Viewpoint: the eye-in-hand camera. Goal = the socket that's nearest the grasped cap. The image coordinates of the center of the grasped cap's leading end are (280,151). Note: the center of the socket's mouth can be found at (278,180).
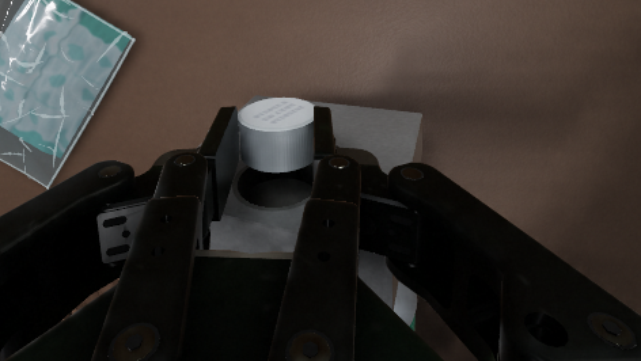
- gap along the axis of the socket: 10.1 mm
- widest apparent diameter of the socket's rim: 82 px
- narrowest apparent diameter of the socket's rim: 49 px
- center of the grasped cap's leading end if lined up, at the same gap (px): (276,155)
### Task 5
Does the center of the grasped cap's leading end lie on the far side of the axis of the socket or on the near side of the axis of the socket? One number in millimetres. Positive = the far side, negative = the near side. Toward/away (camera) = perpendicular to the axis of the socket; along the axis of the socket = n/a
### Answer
3.1
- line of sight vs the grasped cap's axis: 62.0 deg
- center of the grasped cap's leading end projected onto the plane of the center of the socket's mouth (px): (282,175)
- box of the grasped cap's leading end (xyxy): [240, 132, 319, 172]
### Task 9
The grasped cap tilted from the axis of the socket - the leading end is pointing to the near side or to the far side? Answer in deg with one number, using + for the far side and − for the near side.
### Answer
-2.3
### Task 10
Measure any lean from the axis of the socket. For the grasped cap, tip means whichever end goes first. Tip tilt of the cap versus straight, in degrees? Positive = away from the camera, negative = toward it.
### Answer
-2.3°
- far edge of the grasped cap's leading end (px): (278,133)
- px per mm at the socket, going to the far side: 1.6
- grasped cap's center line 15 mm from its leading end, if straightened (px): (277,114)
